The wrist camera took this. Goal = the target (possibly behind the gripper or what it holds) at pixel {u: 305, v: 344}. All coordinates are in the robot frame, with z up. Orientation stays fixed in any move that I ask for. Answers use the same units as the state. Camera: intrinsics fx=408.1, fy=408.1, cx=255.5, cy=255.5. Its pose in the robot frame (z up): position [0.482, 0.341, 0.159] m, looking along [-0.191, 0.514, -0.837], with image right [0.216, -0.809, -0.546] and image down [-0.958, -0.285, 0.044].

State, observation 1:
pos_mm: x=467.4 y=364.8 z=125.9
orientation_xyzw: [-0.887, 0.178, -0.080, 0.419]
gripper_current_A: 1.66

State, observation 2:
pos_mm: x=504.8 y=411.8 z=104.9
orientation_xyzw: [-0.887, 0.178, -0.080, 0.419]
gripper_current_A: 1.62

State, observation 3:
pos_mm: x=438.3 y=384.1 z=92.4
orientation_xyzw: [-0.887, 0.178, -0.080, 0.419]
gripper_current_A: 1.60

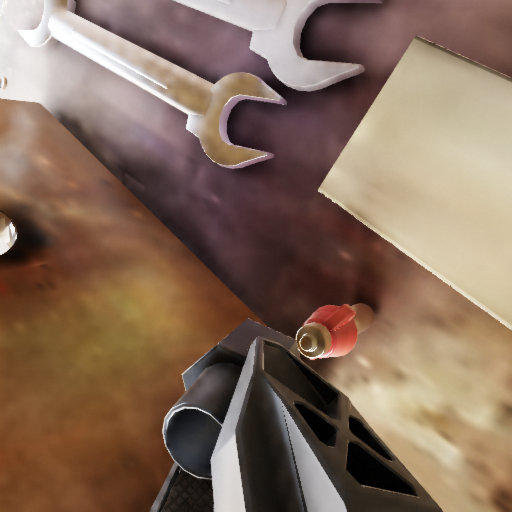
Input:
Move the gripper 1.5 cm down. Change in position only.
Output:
x=0.0 y=0.0 z=-15.0

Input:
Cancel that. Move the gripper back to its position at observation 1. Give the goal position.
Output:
x=467.4 y=364.8 z=125.9
